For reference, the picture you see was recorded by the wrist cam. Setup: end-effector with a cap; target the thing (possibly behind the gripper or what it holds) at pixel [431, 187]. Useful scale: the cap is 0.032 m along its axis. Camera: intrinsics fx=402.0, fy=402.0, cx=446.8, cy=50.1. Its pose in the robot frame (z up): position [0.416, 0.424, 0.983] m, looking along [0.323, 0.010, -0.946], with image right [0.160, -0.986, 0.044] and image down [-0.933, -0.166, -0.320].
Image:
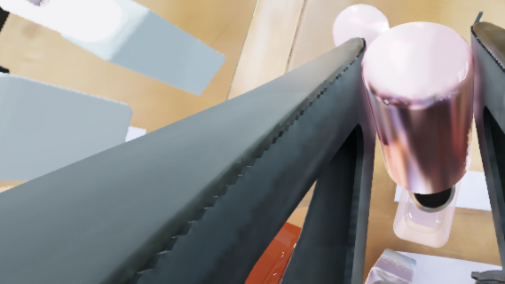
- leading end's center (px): (428, 153)
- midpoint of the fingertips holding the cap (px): (421, 56)
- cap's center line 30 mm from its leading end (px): (417, 56)
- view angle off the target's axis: 0°
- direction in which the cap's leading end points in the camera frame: [0.03, 0.71, 0.70]
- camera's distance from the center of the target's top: 12.2 cm
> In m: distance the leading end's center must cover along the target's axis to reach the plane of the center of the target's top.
Can't tell exactly when looking along the axis: roughly 0.0230 to 0.0360 m. A look from the side would help.
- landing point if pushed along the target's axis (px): (428, 161)
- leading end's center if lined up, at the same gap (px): (433, 188)
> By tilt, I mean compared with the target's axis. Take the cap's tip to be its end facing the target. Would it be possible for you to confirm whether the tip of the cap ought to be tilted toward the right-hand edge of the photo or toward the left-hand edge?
It ought to be tilted toward the left-hand edge.
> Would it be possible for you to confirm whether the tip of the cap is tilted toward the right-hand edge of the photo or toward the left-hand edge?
It is tilted toward the right-hand edge.
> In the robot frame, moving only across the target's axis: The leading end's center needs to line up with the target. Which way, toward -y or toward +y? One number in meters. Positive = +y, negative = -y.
-0.0023
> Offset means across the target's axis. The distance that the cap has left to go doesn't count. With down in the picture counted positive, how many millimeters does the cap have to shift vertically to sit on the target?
7.2 mm
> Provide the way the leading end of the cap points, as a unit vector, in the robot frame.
[-0.43, -0.14, -0.89]
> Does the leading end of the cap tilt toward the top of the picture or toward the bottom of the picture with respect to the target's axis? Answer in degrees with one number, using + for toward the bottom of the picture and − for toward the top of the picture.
27
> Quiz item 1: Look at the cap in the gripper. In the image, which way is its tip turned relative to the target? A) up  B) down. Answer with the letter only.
B
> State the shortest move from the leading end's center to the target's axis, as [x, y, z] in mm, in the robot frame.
[-7.0, -2.3, 0.0]
